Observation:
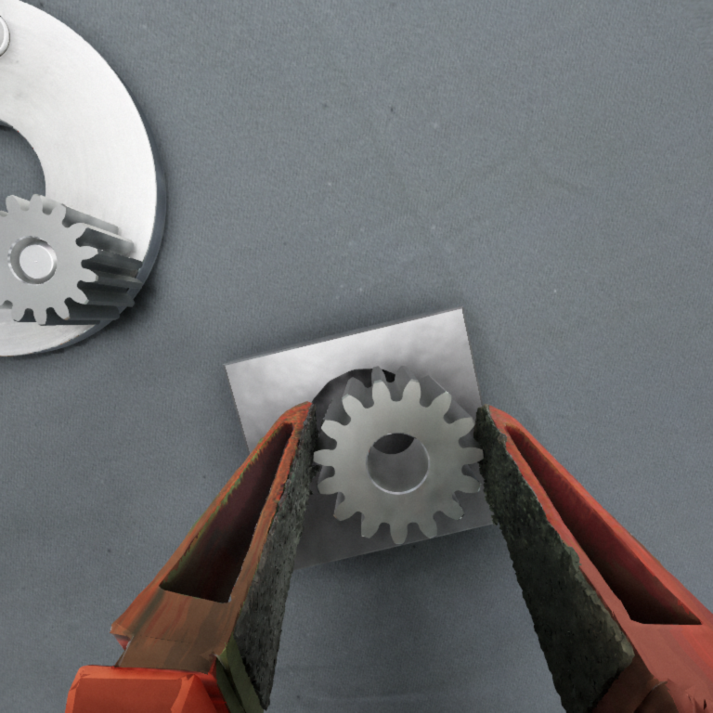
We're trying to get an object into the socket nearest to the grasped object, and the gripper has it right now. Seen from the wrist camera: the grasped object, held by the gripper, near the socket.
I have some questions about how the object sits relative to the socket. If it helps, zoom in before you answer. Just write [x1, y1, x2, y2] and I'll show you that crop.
[270, 260, 530, 520]
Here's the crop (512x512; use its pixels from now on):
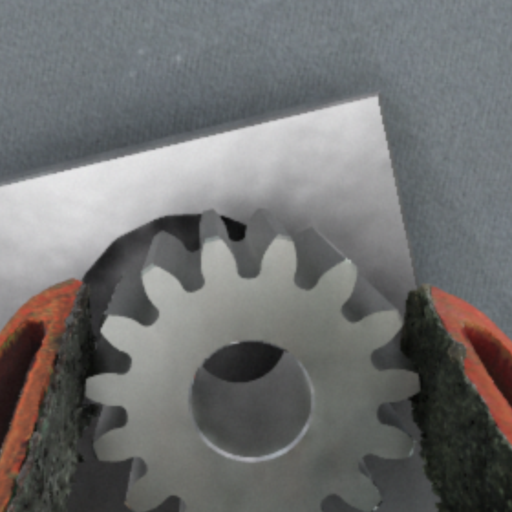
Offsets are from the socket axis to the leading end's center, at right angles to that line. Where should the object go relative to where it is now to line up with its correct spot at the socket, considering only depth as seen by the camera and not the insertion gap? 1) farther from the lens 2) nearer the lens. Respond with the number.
1
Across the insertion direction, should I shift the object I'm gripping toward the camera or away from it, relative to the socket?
I should shift it away from the camera.
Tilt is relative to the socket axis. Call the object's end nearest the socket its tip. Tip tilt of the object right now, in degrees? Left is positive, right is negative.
-3°
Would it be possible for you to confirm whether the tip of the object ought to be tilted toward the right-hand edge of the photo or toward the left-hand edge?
It ought to be tilted toward the left-hand edge.
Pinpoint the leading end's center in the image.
(238, 336)
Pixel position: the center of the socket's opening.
(193, 337)
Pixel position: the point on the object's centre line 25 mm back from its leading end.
(251, 400)
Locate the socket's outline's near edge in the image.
(163, 216)
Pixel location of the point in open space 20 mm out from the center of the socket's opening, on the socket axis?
(200, 378)
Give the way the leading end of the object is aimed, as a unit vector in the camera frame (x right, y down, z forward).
[0.04, -0.11, 0.99]
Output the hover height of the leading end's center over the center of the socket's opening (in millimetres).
15.1 mm
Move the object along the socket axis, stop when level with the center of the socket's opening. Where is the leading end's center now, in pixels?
(228, 310)
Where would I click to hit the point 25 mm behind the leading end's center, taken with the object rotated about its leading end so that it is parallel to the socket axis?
(261, 400)
